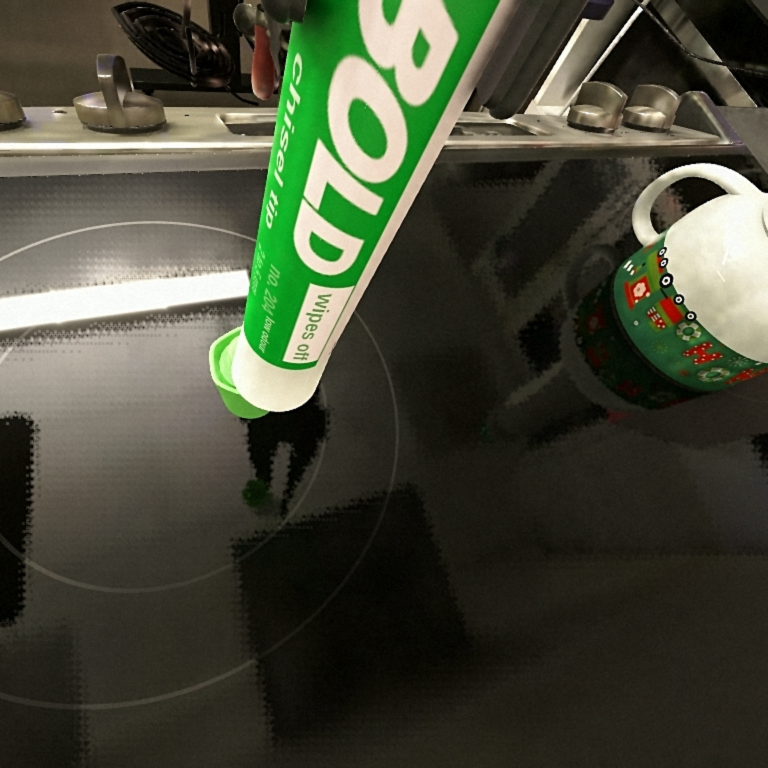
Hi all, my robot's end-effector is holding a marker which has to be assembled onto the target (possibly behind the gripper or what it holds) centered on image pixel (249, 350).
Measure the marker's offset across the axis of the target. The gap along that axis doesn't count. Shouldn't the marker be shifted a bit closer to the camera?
No
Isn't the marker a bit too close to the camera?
Yes
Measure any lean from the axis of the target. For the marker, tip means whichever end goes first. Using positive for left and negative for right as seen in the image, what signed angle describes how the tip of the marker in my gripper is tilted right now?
7°
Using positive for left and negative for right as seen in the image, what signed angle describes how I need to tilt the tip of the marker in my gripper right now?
-7°
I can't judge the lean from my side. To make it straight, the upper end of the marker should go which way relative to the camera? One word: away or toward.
toward
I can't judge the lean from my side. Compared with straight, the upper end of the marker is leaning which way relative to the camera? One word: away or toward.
away
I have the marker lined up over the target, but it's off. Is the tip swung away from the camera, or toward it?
Toward the camera.
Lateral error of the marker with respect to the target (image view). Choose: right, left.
Right
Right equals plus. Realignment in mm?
-6 mm
